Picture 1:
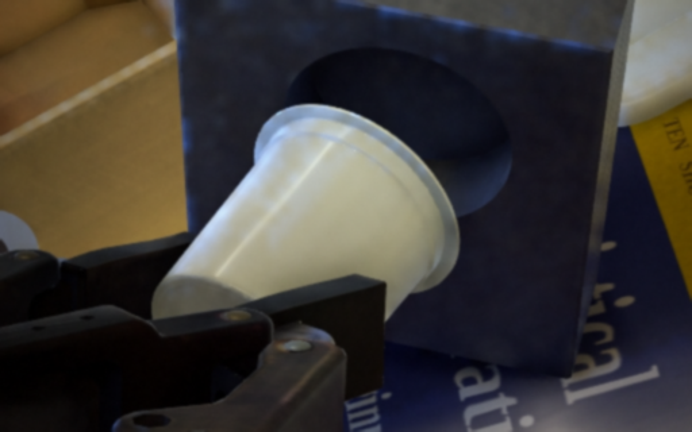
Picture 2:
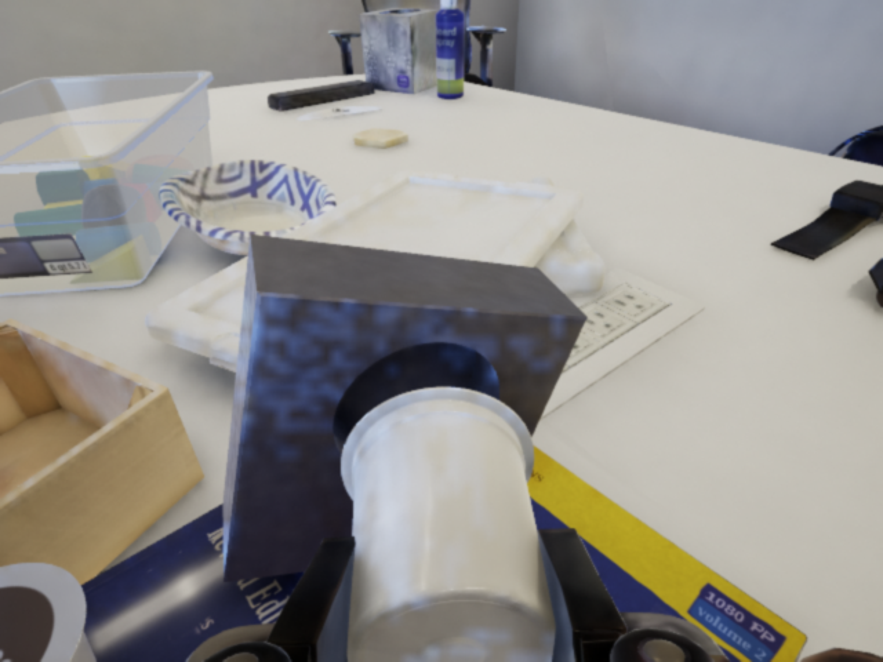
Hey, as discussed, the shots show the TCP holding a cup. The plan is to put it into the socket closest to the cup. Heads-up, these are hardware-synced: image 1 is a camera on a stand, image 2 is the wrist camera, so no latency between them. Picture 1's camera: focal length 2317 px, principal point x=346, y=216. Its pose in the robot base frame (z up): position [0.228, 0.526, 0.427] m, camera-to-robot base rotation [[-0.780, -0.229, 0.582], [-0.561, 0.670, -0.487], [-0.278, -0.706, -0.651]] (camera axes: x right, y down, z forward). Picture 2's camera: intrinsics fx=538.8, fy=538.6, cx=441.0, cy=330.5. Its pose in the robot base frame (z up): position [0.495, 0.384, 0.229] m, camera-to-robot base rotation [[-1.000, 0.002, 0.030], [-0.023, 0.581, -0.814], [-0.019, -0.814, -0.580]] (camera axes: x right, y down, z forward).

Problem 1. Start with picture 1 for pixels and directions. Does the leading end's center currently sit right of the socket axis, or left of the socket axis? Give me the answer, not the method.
left
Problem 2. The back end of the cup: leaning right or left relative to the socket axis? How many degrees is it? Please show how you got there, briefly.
Leading end at x=356, y=200
20 mm back along its center line: x=304, y=263
If it were straight, that would be at x=330, y=271
The difference has a component of 27.1 px left
At about 5.1 px/mm, that's 27.1 / 5.1 = 5.3 mm
Its back end leans asin(5.3 / 20) = 15° that way, so its leading end points right
Answer: 15° left
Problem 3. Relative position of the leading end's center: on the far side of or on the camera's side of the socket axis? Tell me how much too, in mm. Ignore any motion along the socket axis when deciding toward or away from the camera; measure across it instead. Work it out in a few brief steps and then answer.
Picture 1: leading end at x=356, y=200, socket at x=396, y=137
Picture 2: leading end at x=438, y=465, socket at x=420, y=415
Let g be the gap along the axis, d the offset away from picture 1's camera, and s the offset to the right in picture 1
s ≈ -3.4 mm
In picture 1 it looks 14.6 mm out along the axis: 0.73 g + 0.69 d = 14.6
In picture 2 it looks -0.9 mm across the axis (right is positive): -0.7 d + 0.72 s = -0.9
Solving: g = 22.1 mm, d = -2.2 mm
Answer: 2.2 mm to the camera's side
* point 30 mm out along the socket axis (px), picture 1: x=359, y=240
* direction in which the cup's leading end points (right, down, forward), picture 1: [0.51, -0.62, 0.59]
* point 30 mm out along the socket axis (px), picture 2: x=456, y=497
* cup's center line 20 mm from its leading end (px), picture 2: x=443, y=532
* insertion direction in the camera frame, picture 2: [-0.32, -0.54, 0.77]
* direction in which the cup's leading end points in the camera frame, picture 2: [-0.06, -0.51, 0.86]
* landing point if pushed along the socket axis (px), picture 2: x=413, y=407
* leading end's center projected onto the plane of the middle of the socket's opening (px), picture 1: x=383, y=125
